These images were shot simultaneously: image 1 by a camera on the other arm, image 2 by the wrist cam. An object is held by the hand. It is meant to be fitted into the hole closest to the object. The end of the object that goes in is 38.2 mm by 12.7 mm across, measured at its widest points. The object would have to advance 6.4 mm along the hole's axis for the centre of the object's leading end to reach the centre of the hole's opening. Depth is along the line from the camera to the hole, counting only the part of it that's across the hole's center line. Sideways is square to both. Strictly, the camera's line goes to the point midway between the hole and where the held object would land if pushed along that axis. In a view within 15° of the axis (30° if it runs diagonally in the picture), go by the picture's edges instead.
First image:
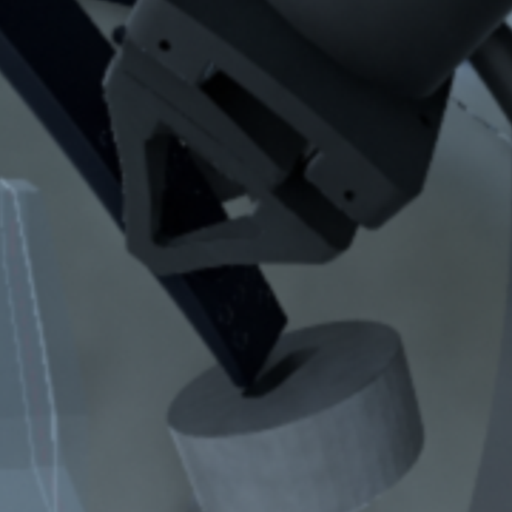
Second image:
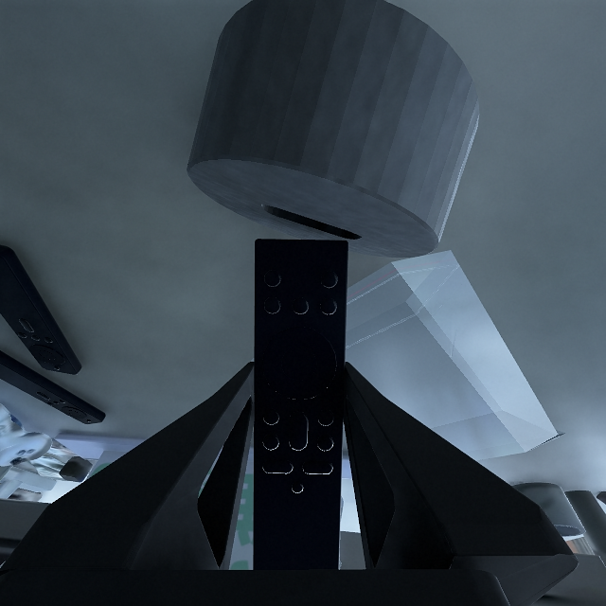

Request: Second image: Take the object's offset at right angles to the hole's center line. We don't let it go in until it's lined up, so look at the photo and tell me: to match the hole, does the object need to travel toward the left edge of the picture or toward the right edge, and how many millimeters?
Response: Toward the right edge, 1.9 mm
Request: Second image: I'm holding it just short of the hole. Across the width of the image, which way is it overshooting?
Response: To the left.
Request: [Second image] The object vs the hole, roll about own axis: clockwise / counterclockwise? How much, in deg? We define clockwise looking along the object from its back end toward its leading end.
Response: counterclockwise, 6°
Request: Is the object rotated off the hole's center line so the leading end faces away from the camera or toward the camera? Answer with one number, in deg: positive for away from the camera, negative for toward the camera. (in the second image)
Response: 1
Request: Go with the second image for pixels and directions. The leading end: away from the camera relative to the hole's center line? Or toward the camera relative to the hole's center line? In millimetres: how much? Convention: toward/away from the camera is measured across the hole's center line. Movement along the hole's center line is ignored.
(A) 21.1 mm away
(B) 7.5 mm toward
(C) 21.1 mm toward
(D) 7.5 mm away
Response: D
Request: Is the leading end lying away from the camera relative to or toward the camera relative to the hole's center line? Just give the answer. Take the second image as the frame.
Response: away
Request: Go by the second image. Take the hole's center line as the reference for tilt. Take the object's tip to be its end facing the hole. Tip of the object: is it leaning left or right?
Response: Left.
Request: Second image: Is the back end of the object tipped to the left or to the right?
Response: right
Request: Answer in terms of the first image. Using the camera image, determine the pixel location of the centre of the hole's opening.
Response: (280, 371)
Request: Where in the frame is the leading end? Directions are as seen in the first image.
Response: (261, 354)
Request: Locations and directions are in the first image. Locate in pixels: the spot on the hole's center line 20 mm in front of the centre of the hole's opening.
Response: (262, 320)
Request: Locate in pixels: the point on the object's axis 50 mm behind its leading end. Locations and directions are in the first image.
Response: (192, 242)
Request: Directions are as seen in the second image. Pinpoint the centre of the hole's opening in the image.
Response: (311, 223)
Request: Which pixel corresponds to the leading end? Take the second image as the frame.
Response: (301, 240)
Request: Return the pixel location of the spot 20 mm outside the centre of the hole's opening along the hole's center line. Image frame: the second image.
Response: (297, 272)
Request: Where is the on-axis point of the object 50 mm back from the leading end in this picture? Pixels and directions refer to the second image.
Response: (299, 357)
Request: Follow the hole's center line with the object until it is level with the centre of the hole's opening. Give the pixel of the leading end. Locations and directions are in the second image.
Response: (306, 226)
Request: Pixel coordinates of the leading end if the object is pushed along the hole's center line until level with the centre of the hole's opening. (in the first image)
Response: (267, 370)
